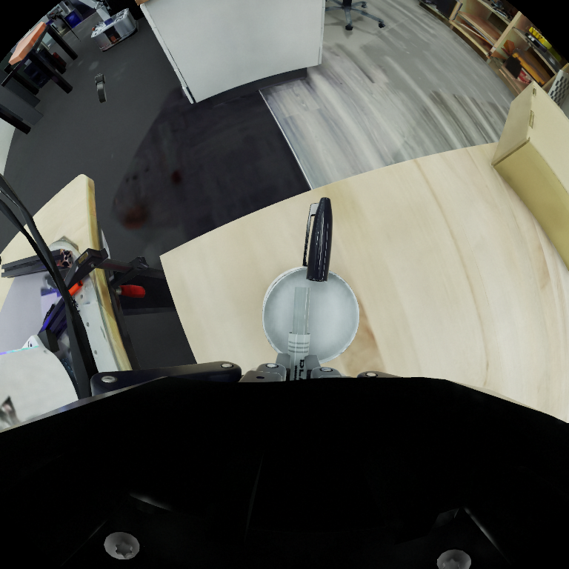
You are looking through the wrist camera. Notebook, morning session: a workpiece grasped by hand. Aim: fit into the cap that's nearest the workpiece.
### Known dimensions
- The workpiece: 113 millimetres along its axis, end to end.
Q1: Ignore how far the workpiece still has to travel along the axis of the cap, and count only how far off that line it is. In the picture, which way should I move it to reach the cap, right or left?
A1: right

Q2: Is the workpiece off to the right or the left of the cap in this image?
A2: The left

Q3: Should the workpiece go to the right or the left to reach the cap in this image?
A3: The right

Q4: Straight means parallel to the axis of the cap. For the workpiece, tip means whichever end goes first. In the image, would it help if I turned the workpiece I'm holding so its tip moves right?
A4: Yes

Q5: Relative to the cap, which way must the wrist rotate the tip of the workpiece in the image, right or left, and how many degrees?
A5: Right, 4 degrees
